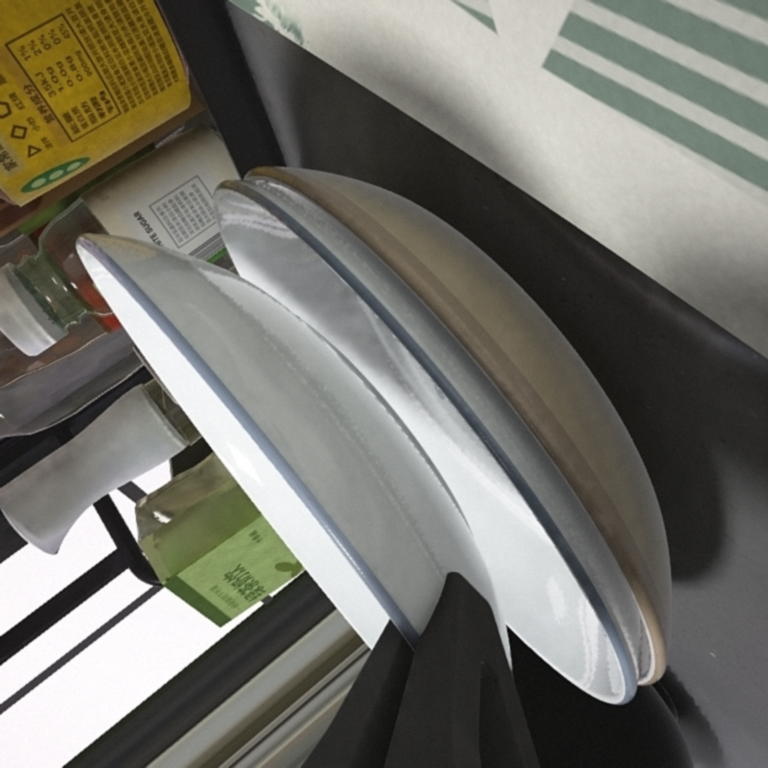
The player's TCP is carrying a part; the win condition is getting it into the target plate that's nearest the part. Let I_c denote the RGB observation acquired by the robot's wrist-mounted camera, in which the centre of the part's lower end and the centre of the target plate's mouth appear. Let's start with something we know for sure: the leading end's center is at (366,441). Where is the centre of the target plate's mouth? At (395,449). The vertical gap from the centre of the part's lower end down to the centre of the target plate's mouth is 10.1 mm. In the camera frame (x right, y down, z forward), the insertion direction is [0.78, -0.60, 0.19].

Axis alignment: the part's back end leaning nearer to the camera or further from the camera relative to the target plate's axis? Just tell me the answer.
Nearer
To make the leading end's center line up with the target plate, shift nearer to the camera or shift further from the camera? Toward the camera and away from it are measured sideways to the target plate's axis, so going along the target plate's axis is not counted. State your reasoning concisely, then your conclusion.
Leading end at (366,441), target plate at (395,449)
Gap along the axis ≈ 10.1 mm
Pushed straight in, it lands at (394,419)
Its miss has a component of 17.8 px nearer to the camera
Scale that way ≈ 0.53 px/mm
Offset = 17.8 / 0.53 = 33.6 mm
Answer: Further
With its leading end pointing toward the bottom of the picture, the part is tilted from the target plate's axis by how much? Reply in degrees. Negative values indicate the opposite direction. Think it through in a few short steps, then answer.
Leading end at (366,441)
30 mm back along its center line: (280,509)
If it were straight, that would be at (279,508)
The difference has a component of 1.2 px toward the bottom of the picture
At about 3.71 px/mm, that's 1.2 / 3.71 = 0.3 mm
Its back end leans asin(0.3 / 30) = 1° that way, so its leading end points toward the top of the picture
Answer: -1
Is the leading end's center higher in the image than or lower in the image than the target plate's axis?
Higher
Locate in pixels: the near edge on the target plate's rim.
(457,410)
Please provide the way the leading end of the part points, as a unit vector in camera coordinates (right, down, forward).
[0.76, -0.59, 0.28]
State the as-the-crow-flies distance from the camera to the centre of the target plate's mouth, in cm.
23.5 cm
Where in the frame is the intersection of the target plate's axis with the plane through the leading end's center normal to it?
(371,469)
